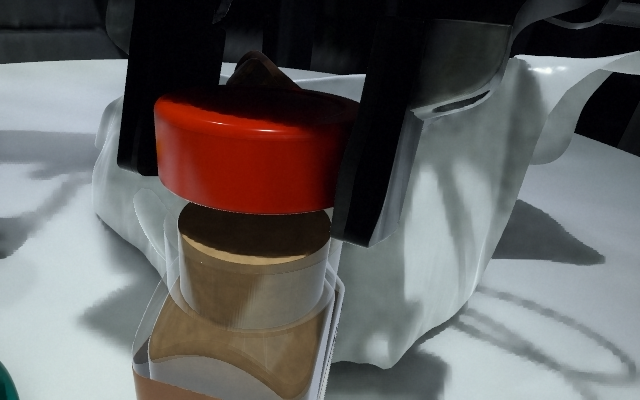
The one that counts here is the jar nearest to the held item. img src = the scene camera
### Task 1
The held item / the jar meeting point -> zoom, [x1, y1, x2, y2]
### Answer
[120, 30, 420, 330]
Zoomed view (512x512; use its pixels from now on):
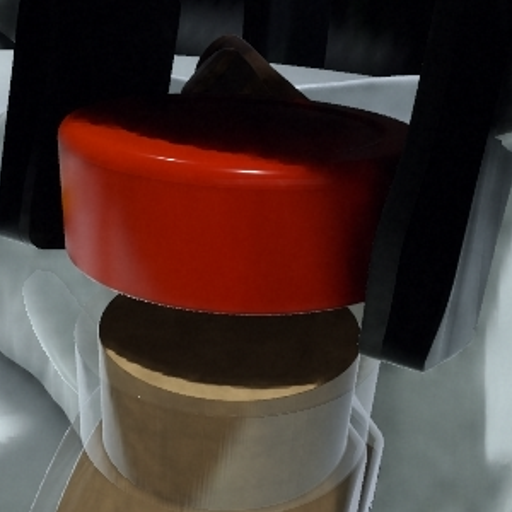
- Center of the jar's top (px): (234, 321)
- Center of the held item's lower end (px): (250, 240)
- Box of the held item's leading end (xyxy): [66, 190, 421, 316]
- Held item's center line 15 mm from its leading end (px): (253, 123)
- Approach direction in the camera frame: [-0.12, 0.88, 0.47]
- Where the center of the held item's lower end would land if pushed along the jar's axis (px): (246, 299)
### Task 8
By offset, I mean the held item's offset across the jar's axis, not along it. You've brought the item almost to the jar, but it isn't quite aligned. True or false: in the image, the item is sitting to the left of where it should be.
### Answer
False
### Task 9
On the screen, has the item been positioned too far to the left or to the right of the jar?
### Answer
It has been positioned too far to the right.
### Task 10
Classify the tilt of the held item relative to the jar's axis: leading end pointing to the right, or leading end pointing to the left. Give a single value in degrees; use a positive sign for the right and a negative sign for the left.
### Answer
+2
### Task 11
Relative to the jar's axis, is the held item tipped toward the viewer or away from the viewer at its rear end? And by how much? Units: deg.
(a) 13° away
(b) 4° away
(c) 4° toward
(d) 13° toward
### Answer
b
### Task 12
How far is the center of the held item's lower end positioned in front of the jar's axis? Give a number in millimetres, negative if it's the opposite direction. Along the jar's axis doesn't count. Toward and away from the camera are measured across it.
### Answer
-5.9
